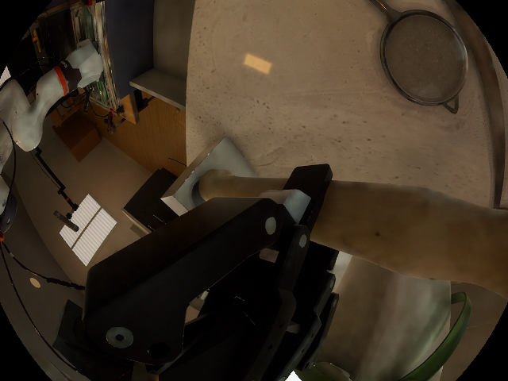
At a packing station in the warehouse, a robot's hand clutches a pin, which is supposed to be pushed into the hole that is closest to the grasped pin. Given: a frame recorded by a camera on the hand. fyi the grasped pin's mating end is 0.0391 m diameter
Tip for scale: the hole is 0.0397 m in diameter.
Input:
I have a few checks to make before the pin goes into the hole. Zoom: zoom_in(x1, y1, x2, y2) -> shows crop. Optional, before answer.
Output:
zoom_in(190, 130, 310, 250)
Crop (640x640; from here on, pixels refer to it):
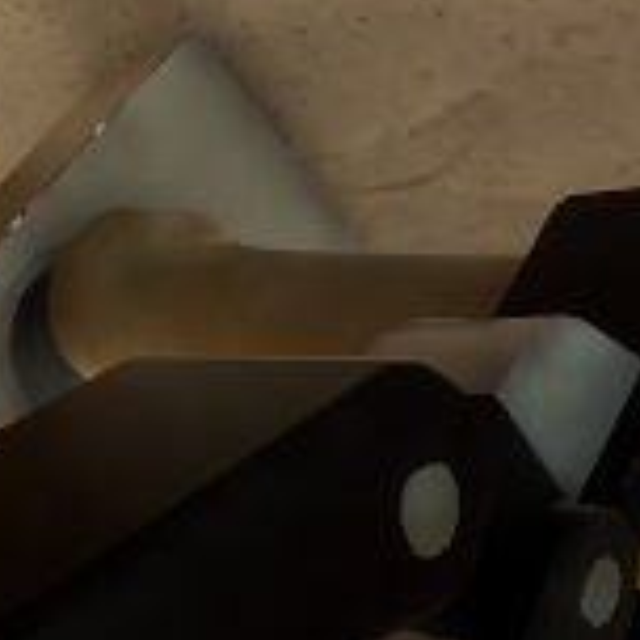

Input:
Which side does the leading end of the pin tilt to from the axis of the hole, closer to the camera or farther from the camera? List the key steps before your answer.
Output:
Leading end at [128, 296]
50 mm back along its center line: [250, 325]
If it were straight, that would be at [281, 261]
The difference has a component of 36.7 px closer to the camera
At about 4.41 px/mm, that's 36.7 / 4.41 = 8.3 mm
Its rear end leans asin(8.3 / 50) = 10° that way, so its leading end points farther from the camera
=> farther

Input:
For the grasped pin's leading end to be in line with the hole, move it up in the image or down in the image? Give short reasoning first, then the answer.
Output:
Leading end at [128, 296], hole at [93, 348]
Gap along the axis ≈ 5.8 mm
Pushed straight in, it lands at [114, 300]
Its miss has a component of 43.2 px up in the image
Scale that way ≈ 4.69 px/mm
Offset = 43.2 / 4.69 = 9.2 mm
=> down

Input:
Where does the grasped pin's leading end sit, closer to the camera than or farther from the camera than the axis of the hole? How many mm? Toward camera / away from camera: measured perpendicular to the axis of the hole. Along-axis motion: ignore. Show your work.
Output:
Leading end at [128, 296], hole at [93, 348]
Gap along the axis ≈ 5.8 mm
Pushed straight in, it lands at [114, 300]
Its miss has a component of 30.6 px farther from the camera
Scale that way ≈ 3.95 px/mm
Offset = 30.6 / 3.95 = 7.7 mm
=> farther, 7.7 mm

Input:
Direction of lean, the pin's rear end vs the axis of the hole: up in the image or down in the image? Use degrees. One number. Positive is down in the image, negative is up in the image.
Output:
11

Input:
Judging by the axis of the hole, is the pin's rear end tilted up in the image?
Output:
no

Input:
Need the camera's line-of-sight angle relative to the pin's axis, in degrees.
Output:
25°

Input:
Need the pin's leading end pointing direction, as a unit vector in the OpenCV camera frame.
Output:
[-0.59, -0.12, 0.80]

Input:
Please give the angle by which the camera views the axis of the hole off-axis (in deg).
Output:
30°
